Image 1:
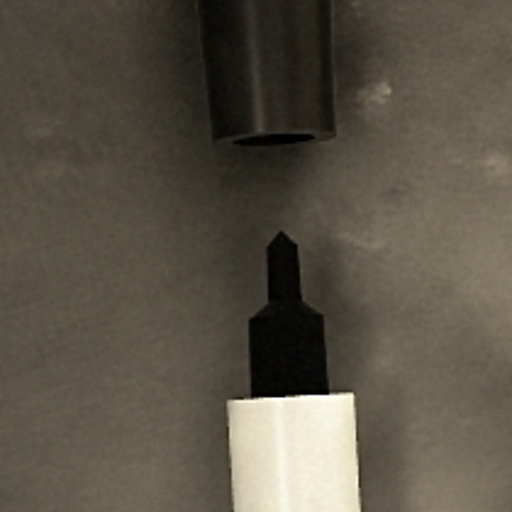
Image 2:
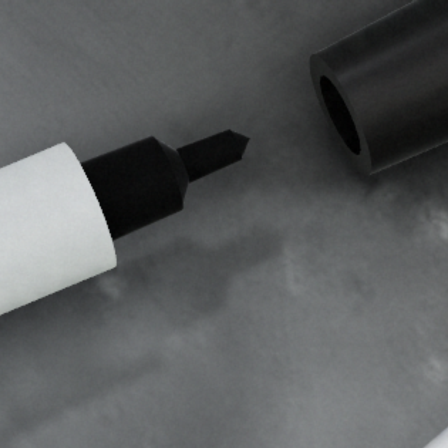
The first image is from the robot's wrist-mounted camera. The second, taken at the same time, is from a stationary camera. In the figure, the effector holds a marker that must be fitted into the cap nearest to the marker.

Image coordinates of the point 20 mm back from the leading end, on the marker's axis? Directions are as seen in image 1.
(290, 389)
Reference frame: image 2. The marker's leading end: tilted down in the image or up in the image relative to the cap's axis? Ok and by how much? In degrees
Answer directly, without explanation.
3° down
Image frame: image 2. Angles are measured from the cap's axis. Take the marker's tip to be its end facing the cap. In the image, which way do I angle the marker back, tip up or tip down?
Tip up
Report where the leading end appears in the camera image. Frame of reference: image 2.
(249, 138)
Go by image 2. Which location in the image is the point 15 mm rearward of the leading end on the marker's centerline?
(135, 185)
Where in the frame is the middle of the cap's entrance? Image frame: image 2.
(340, 115)
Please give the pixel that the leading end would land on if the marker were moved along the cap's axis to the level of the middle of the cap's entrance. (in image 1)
(274, 135)
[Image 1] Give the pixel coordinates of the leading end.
(281, 229)
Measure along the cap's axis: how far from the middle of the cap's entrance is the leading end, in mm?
11.8 mm
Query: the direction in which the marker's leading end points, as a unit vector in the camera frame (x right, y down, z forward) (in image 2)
[0.90, -0.39, 0.17]
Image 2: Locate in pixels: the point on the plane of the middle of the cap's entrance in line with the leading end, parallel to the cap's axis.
(337, 96)
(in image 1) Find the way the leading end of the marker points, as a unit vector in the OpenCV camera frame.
[-0.06, -1.00, 0.05]
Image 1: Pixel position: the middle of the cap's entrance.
(274, 139)
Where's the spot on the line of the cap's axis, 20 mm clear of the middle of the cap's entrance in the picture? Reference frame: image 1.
(285, 295)
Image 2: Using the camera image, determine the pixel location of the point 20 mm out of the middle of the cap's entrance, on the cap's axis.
(192, 185)
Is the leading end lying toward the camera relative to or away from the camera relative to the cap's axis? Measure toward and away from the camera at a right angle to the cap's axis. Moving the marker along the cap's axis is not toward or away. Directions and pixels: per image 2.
toward
